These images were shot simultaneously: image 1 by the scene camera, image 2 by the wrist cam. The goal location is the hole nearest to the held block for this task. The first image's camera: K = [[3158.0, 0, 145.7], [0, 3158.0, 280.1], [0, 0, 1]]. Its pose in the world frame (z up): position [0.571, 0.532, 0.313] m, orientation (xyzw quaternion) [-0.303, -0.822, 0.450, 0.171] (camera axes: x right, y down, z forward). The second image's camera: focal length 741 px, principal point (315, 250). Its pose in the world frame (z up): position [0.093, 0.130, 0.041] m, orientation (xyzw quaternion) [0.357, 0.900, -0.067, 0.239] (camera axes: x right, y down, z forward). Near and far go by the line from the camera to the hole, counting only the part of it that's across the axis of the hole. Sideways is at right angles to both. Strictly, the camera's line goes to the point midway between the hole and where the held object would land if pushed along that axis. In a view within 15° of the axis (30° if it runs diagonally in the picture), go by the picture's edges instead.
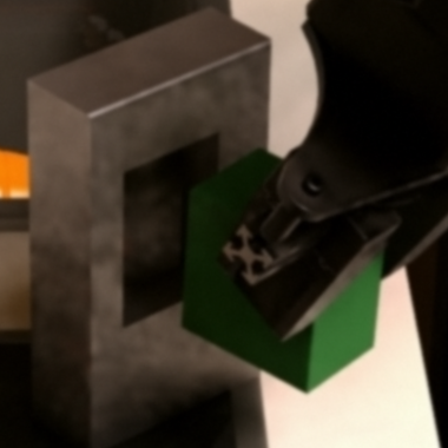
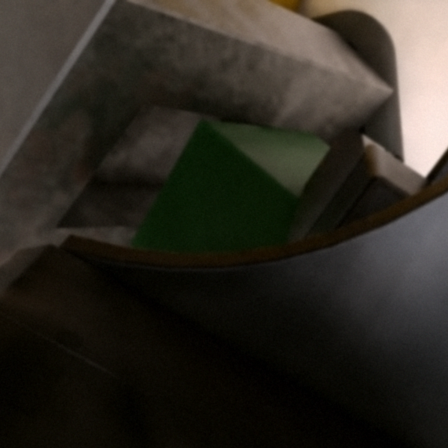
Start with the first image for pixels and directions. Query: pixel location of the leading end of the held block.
(219, 237)
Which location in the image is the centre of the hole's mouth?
(170, 230)
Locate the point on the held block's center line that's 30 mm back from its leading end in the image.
(320, 288)
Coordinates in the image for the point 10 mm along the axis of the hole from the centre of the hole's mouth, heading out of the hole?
(199, 247)
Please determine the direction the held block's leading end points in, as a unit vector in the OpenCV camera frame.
[-0.76, -0.40, 0.51]
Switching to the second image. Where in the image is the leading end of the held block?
(227, 182)
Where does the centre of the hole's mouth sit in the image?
(178, 173)
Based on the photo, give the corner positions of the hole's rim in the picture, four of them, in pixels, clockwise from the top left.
(144, 103), (281, 128), (202, 223), (54, 228)
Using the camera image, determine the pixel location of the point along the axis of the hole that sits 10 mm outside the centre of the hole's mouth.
(207, 211)
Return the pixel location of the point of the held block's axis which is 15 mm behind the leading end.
(285, 231)
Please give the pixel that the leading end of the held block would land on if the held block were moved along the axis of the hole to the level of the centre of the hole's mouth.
(199, 147)
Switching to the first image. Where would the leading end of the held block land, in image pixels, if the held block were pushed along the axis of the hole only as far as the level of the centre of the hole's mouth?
(193, 221)
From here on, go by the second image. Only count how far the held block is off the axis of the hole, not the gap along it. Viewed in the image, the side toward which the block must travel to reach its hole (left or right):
Left
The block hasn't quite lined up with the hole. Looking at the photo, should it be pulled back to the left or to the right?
It should be pulled back to the left.
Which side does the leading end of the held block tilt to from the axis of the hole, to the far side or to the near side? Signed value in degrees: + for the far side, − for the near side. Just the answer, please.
1
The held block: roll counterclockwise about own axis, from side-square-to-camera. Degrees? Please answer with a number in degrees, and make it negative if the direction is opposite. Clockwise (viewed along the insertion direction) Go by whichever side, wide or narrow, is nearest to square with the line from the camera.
21
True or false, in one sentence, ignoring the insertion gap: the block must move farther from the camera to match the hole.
True, it must move farther from the camera.
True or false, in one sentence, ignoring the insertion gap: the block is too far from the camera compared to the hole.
False, it is not too far from the camera.
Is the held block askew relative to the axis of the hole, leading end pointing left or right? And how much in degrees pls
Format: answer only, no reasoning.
Left, 9°
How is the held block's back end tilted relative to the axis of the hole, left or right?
Right
